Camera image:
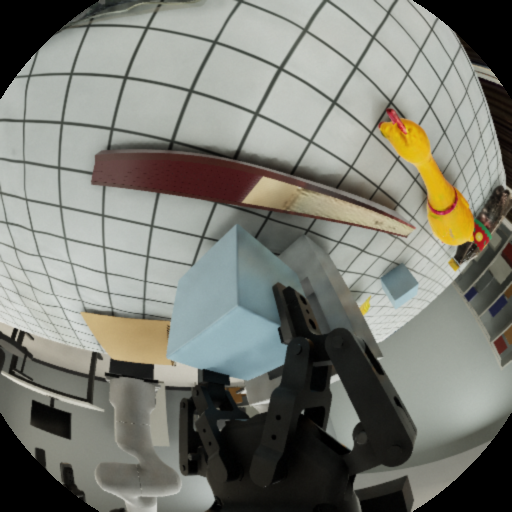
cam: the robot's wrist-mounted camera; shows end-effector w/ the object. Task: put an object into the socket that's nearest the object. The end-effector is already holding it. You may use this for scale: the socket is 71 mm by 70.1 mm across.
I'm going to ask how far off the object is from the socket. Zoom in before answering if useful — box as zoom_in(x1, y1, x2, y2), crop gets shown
zoom_in(150, 200, 400, 450)
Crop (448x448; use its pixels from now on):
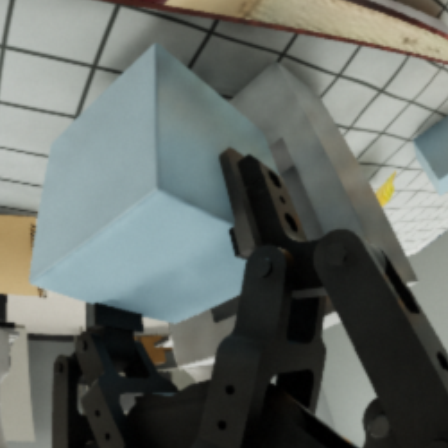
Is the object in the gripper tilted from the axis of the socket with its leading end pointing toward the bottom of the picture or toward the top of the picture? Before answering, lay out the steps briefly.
Leading end at [222, 228]
50 mm back along its center line: [134, 184]
If it were straight, that would be at [129, 204]
The difference has a component of 20.3 px toward the top of the picture
At about 2.71 px/mm, that's 20.3 / 2.71 = 7.5 mm
Its back end leans asin(7.5 / 50) = 9° that way, so its leading end points toward the bottom of the picture
=> Down
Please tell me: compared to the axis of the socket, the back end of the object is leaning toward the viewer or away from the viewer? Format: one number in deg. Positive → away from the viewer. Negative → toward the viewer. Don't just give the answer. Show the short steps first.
If it were straight, the object would be seen about 43° from end-on
It's seen about 45° from end-on
Its back end leans 45 - 43 = 2° away from the viewer, so its leading end points toward the viewer
=> 2
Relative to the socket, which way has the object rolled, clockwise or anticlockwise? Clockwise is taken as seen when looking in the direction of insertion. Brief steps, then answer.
Across its leading end, its midline runs from [168, 259] to [285, 187]
Matched to the socket, that would run from [168, 257] to [286, 189]
So it's rolled about 2° anticlockwise
=> Anticlockwise
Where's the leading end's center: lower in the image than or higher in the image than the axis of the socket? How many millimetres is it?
Lower, 0.7 mm
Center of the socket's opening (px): [249, 233]
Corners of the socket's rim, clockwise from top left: [187, 207], [281, 136], [337, 265], [214, 323]
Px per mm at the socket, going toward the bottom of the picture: 2.0
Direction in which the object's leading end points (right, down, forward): [0.69, 0.52, 0.50]
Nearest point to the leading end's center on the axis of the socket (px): [222, 226]
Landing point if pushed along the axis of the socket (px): [249, 234]
